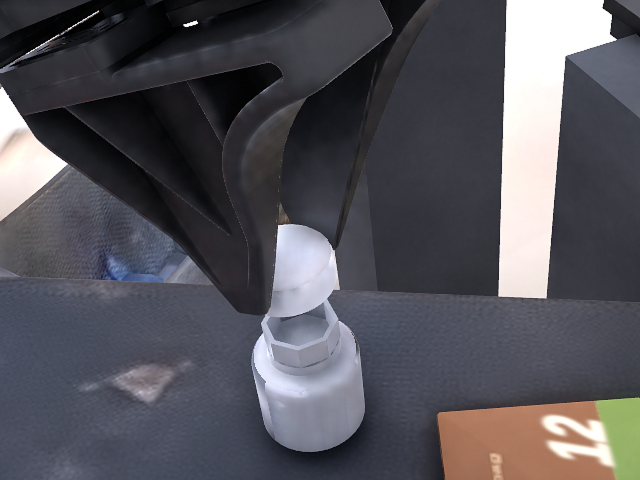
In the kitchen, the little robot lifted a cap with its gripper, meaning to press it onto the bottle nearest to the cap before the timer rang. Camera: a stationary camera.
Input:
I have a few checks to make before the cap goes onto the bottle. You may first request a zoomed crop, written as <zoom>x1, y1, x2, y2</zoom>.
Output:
<zoom>210, 250, 360, 400</zoom>
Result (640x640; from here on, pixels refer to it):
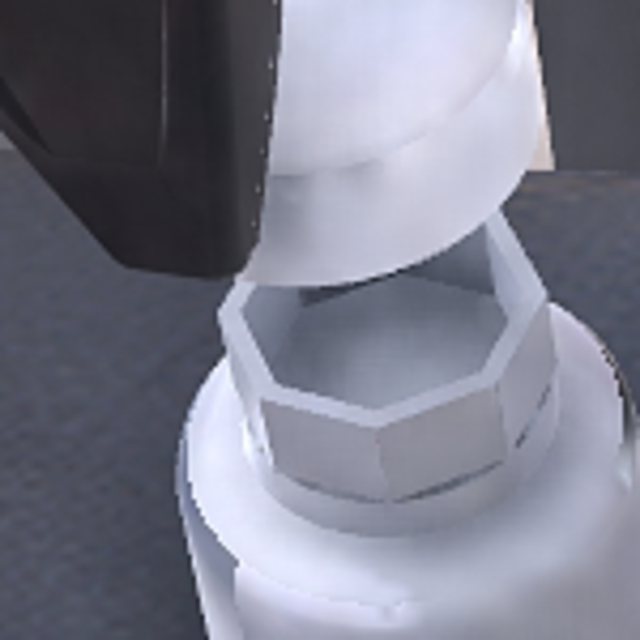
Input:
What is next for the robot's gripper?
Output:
Move the cap 1.1 mm to the right and 1.2 mm nearer to the camera. Then push it straight on.
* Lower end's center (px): (334, 150)
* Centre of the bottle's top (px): (380, 302)
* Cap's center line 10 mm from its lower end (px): (309, 37)
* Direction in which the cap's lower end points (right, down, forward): [0.14, 0.74, 0.66]
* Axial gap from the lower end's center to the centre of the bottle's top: 13.5 mm
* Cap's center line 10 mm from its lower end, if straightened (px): (313, 38)
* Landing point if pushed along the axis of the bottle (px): (362, 292)
